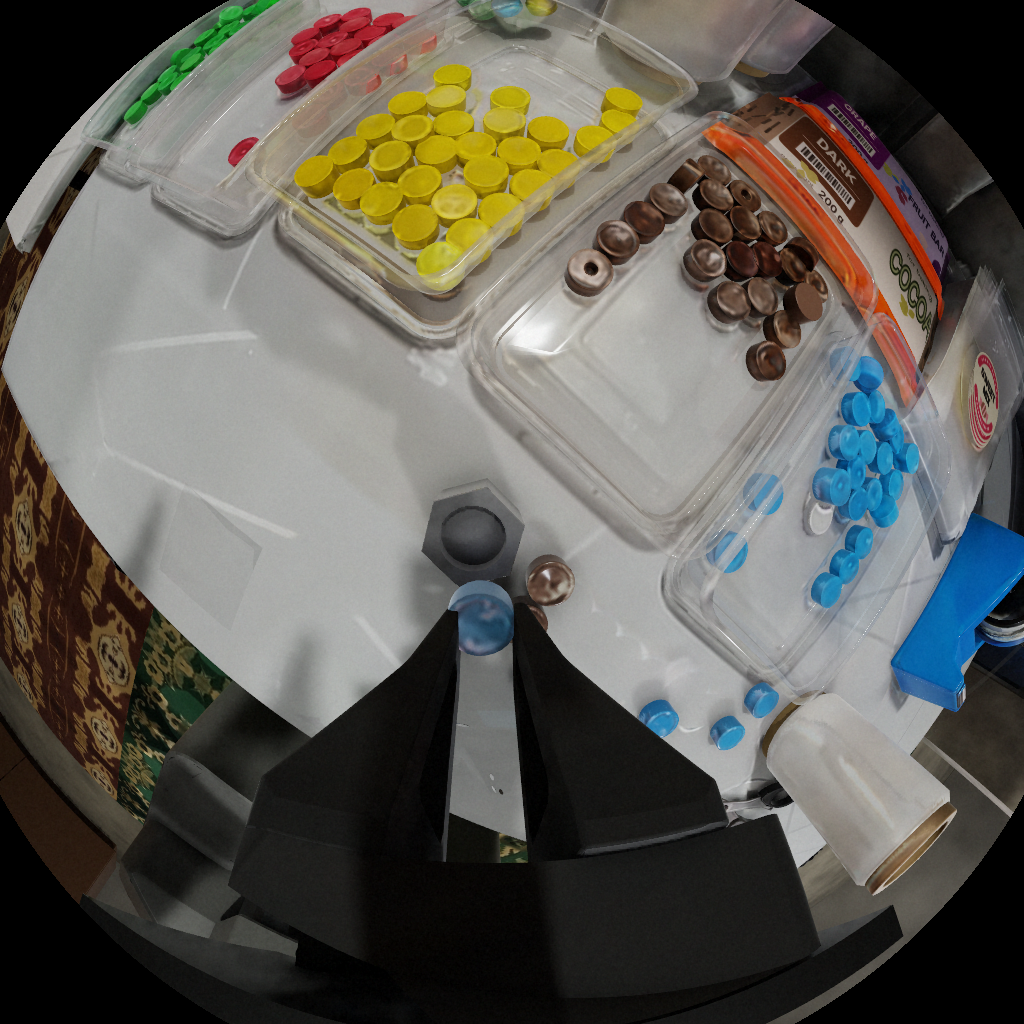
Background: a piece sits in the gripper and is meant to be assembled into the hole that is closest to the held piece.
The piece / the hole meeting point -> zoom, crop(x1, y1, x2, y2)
crop(320, 460, 560, 700)
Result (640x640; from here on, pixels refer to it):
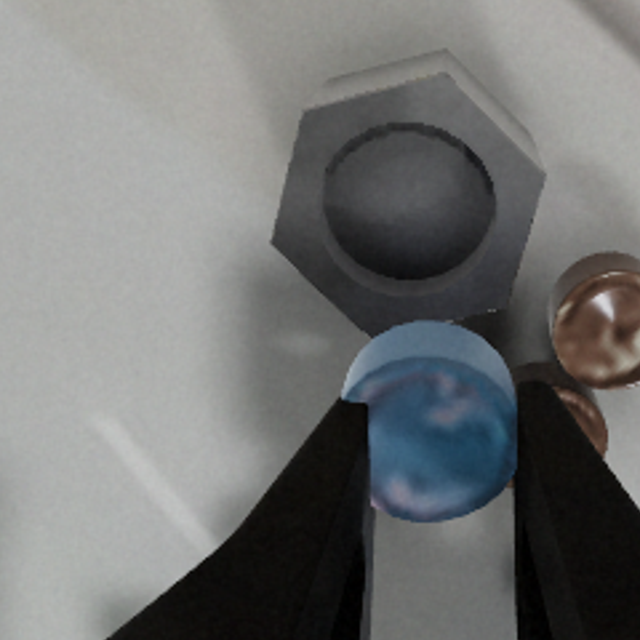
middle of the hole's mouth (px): [406, 211]
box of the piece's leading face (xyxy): [344, 318, 514, 471]
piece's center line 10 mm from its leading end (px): [427, 437]
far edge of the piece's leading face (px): [422, 471]
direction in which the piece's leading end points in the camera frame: [-0.05, -0.19, 0.98]
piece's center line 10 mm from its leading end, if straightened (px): [427, 437]
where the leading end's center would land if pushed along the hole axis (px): [432, 328]

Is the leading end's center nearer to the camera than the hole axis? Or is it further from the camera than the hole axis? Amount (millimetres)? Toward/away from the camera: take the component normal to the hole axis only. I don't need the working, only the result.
15.6 mm further

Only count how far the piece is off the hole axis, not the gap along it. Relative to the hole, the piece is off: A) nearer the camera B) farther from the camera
B
